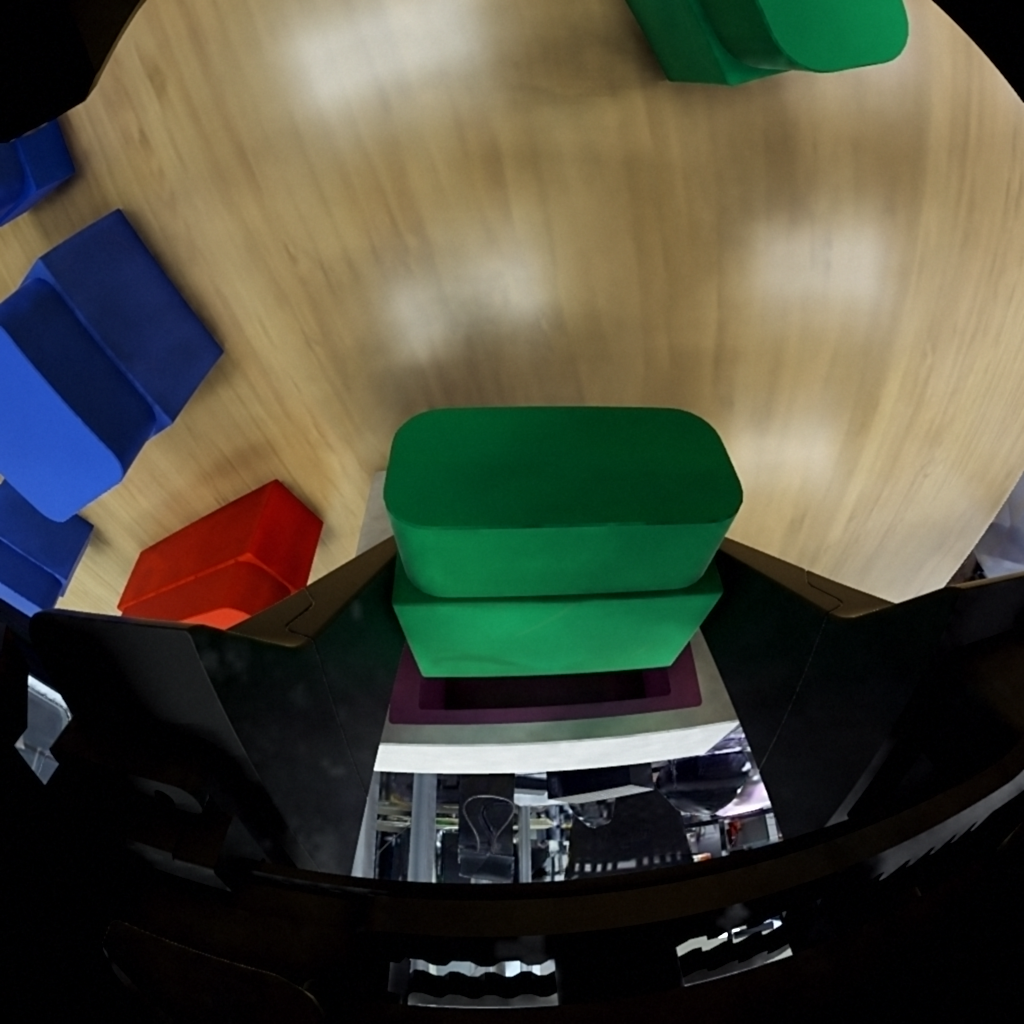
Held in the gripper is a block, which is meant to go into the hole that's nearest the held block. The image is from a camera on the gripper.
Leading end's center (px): [545, 618]
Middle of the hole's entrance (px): [541, 646]
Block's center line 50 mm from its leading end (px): [563, 491]
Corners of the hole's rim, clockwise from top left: [426, 598], [650, 584], [671, 695], [418, 709]
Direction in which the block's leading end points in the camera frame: [-0.01, 0.63, 0.78]
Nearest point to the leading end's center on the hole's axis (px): [541, 631]
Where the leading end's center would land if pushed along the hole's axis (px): [546, 634]

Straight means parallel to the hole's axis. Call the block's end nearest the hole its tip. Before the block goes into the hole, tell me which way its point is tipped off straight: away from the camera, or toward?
Away

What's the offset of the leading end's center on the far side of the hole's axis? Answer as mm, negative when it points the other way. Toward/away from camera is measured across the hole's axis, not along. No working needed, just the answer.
+3.6

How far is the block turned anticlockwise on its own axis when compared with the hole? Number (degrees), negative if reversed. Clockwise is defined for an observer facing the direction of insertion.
+1

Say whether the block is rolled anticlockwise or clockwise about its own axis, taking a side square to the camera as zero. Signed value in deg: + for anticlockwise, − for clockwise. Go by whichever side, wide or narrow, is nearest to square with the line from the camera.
+11

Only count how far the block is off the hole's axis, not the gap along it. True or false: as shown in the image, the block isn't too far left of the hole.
True

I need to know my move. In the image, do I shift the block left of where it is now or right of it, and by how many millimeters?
Left of it, 1.3 mm
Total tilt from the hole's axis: 5 degrees
